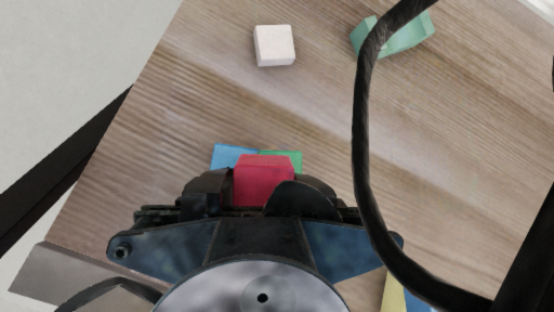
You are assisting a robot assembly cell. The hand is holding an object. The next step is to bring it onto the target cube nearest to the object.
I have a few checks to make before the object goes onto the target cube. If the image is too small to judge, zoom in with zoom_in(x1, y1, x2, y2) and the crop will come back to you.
zoom_in(190, 140, 330, 280)
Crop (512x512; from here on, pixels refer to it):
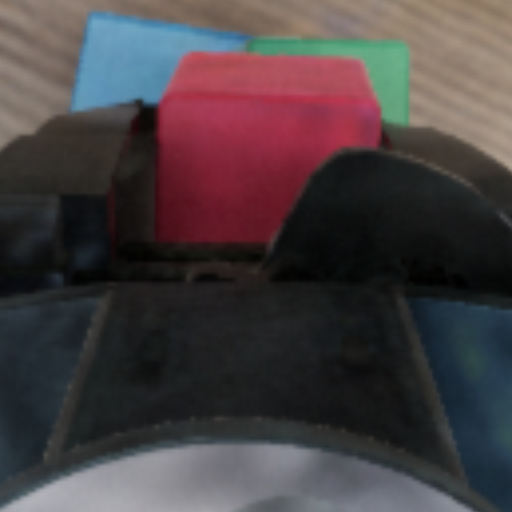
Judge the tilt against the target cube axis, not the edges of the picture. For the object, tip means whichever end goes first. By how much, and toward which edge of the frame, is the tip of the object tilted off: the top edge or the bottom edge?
15° toward the top edge
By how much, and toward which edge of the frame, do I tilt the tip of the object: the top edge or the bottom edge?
15° toward the bottom edge
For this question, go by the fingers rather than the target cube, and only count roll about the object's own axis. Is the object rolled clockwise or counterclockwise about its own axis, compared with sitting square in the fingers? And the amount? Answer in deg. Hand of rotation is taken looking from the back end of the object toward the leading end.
Clockwise, 2 degrees
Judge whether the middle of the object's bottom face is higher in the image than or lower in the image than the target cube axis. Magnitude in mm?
Lower, 4 mm
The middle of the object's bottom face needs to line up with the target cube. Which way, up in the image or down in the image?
Up
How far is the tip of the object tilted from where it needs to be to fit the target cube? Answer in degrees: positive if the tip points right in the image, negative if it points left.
+9°
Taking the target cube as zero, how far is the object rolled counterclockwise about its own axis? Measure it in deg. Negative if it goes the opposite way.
-2
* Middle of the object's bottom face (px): (267, 144)
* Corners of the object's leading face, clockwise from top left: (179, 46), (365, 57), (351, 238), (171, 229)
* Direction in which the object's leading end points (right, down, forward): [-0.05, -0.19, 0.98]
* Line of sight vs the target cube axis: 12 degrees
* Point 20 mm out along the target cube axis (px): (357, 121)
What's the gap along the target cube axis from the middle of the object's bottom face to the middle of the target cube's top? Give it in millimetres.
Hard to tell from nearly end-on: roughly 0 to 18 mm. A look from the side would settle it.
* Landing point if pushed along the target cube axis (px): (259, 143)
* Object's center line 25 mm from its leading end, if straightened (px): (295, 147)
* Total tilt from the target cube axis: 17 degrees
